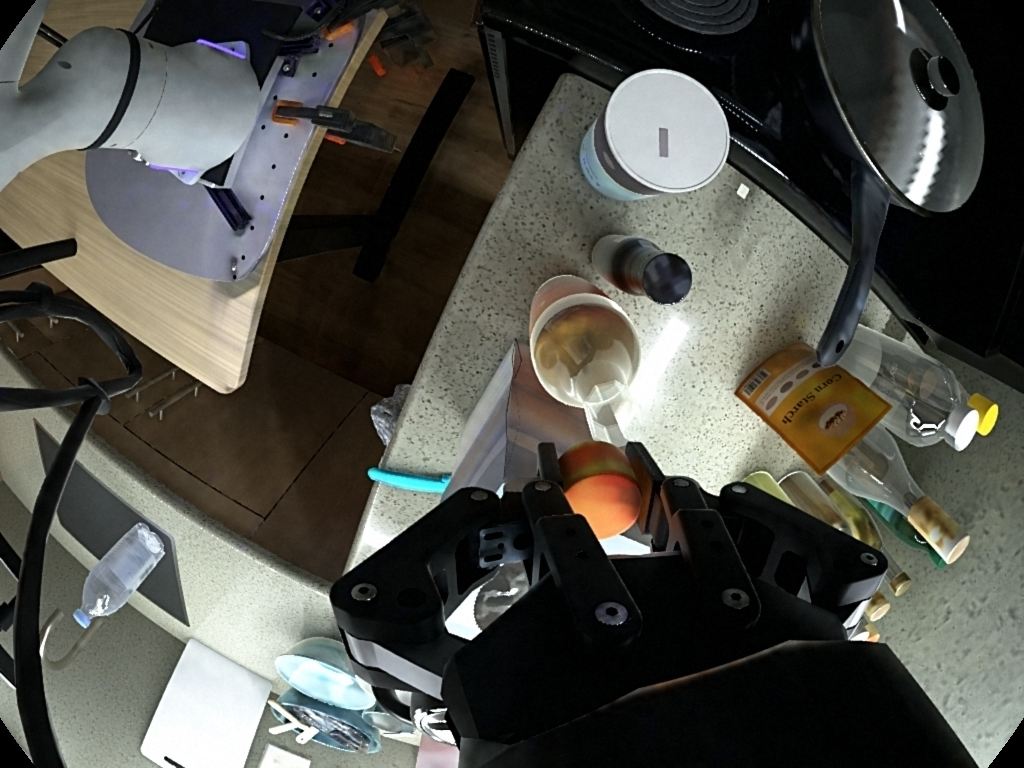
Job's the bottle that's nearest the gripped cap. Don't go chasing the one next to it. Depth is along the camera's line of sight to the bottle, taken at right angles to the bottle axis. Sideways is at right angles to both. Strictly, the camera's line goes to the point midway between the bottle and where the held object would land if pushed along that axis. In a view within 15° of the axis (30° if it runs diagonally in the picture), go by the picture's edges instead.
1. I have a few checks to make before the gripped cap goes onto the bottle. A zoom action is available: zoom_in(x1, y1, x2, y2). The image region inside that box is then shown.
zoom_in(470, 350, 650, 530)
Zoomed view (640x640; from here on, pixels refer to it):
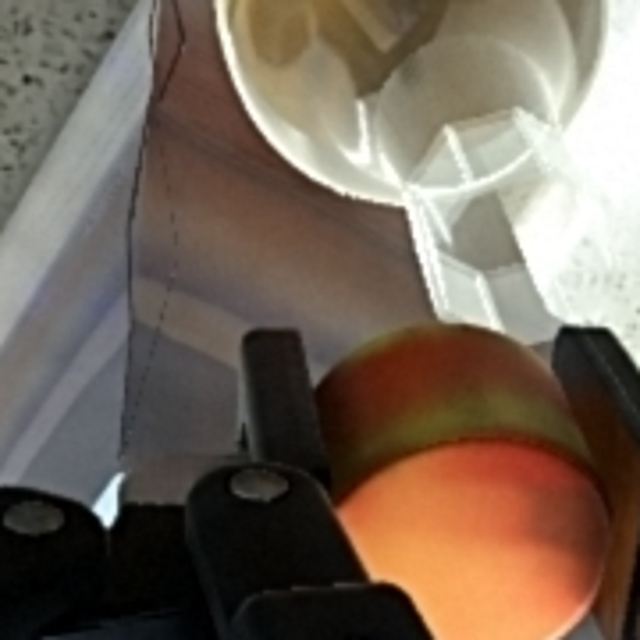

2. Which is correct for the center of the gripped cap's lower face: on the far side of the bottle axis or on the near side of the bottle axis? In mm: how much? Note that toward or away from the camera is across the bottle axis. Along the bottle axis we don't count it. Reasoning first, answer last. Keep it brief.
Leading end at [431, 437], bottle at [525, 260]
Gap along the axis ≈ 23.0 mm
Pushed straight on, it lands at [406, 334]
Its miss has a component of 32.0 px to the far side
Scale that way ≈ 7.04 px/mm
Offset = 32.0 / 7.04 = 4.5 mm
So: Far side, 4.5 mm
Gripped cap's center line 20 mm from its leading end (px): [459, 550]
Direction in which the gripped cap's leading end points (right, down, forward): [0.02, -0.38, 0.92]
